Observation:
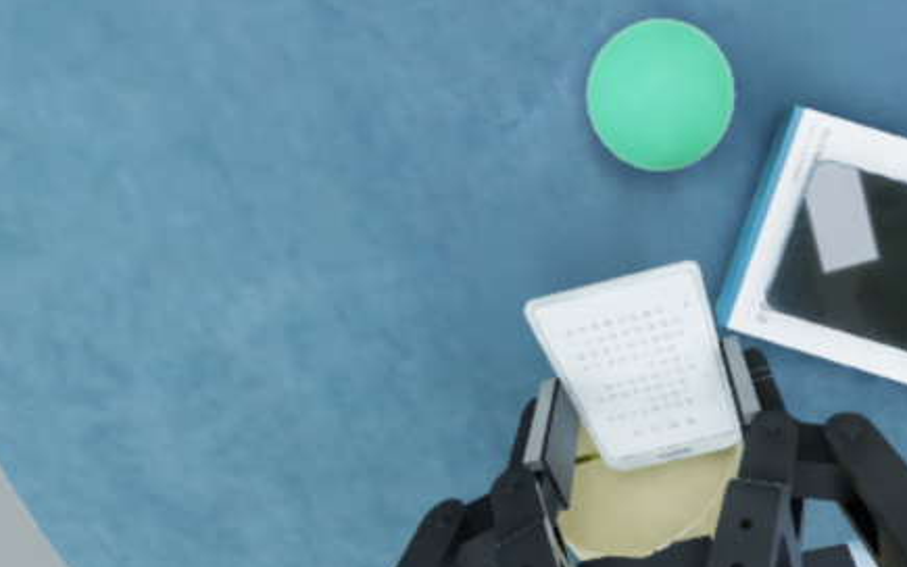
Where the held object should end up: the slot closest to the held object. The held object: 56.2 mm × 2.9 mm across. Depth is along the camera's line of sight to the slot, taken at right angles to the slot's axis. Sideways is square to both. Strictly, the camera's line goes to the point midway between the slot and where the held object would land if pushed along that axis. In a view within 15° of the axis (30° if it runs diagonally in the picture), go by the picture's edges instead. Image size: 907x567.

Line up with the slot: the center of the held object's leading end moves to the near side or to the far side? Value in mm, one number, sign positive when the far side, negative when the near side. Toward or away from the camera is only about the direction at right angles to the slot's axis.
17.6
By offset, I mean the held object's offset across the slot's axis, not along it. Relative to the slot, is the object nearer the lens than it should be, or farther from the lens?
Nearer
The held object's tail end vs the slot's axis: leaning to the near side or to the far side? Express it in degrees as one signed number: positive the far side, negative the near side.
-3
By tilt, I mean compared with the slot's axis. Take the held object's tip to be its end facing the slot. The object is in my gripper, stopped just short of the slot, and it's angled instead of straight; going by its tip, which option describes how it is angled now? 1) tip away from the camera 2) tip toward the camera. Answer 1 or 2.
1
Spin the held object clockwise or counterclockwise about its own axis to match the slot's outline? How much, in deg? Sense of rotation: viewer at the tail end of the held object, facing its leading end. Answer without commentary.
1° clockwise
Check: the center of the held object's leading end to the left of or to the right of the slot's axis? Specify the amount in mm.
13.0 mm right
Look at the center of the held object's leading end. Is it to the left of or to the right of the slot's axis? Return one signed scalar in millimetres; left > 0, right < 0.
-13.0
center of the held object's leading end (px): (676, 456)
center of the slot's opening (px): (634, 445)
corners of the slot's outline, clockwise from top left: (574, 458), (697, 425), (698, 433), (573, 465)
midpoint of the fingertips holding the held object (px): (646, 383)
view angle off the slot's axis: 39°
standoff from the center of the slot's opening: 2.3 mm
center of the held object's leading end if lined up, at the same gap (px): (633, 442)
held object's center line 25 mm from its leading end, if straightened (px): (657, 419)
